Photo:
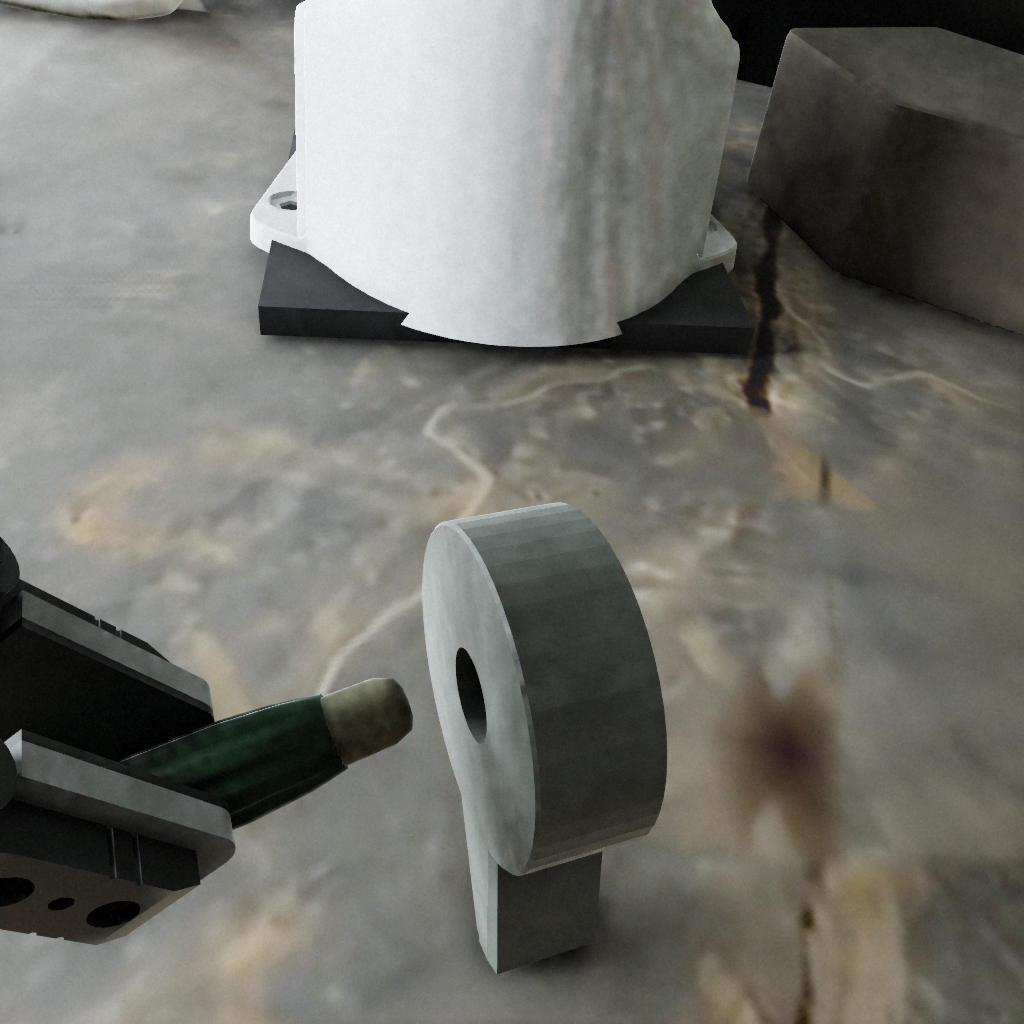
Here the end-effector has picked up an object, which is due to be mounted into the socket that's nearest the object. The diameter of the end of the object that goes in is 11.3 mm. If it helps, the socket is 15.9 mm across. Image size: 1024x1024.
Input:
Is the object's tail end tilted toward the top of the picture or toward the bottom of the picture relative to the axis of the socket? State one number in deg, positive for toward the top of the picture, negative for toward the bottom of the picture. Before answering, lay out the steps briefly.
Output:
Leading end at [408, 701]
30 mm back along its center line: [225, 774]
If it were straight, that would be at [213, 746]
The difference has a component of 31.0 px toward the bottom of the picture
At about 6.71 px/mm, that's 31.0 / 6.71 = 4.6 mm
Its tail end leans asin(4.6 / 30) = 9° that way, so its leading end points toward the top of the picture
So: -9
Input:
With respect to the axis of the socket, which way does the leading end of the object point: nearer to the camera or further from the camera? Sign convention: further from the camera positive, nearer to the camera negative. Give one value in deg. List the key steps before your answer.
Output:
If it were straight, the object would be seen about 80° from end-on
It's seen about 91° from end-on
Its tail end leans 91 - 80 = 11° further from the camera, so its leading end points nearer to the camera
So: -11
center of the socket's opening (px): [470, 695]
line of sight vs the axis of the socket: 76°
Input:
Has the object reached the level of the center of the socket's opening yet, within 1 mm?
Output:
no
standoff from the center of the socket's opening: 10.4 mm
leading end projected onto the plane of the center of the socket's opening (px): [470, 687]
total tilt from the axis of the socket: 15°
